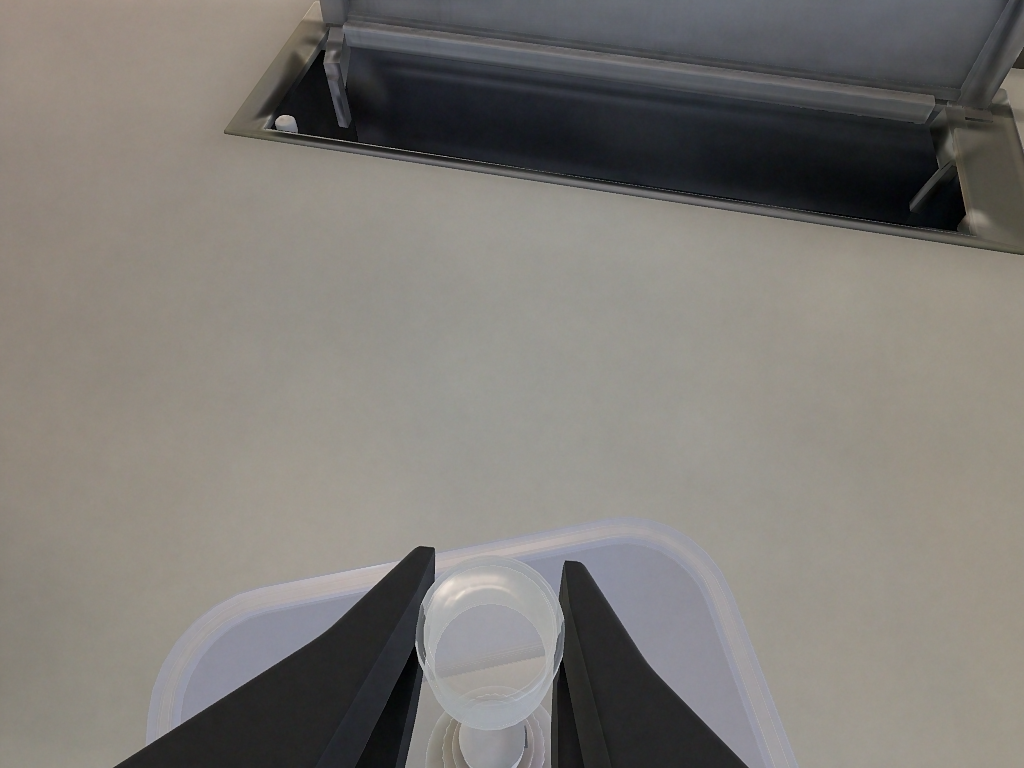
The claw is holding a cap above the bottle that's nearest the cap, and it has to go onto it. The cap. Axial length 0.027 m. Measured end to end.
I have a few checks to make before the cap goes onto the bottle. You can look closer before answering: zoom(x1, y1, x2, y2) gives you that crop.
zoom(300, 468, 600, 768)
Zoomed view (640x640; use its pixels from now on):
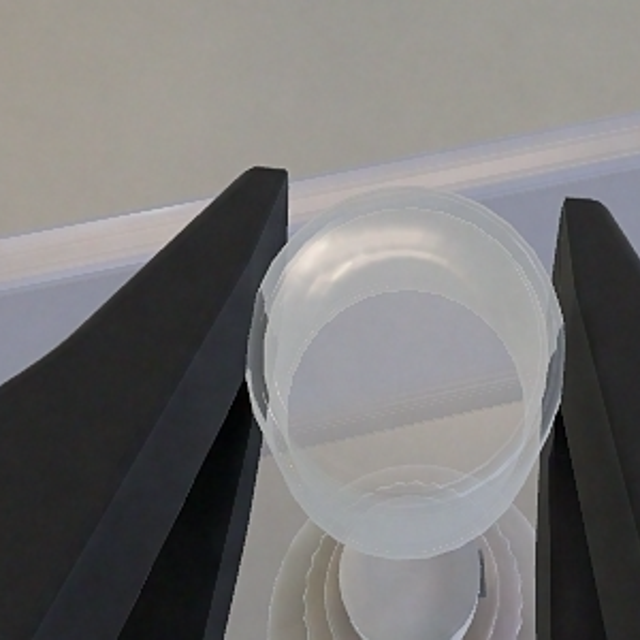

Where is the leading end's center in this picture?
(406,412)

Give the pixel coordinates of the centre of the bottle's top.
(409,571)

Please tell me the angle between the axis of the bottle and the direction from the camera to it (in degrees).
7°

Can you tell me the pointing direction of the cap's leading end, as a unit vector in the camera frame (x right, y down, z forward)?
[-0.03, 0.52, 0.85]

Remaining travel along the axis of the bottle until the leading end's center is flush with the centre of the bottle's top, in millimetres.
Unclear from nearly end-on: probably 27 to 44 mm. A look from the side would help.

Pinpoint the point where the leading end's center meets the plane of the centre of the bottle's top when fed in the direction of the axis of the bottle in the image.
(411,481)

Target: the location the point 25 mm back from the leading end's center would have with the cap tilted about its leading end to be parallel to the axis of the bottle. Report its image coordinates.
(399,329)

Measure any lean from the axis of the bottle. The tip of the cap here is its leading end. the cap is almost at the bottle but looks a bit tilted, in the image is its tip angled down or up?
its tip is angled up.

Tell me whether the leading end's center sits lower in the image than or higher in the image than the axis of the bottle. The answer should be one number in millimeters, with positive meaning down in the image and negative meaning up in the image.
-7.9

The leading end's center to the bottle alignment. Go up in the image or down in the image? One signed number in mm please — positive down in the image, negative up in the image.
7.9

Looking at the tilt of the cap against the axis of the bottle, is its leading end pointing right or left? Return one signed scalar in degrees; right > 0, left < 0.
-1

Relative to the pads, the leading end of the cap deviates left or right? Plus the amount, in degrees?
0°
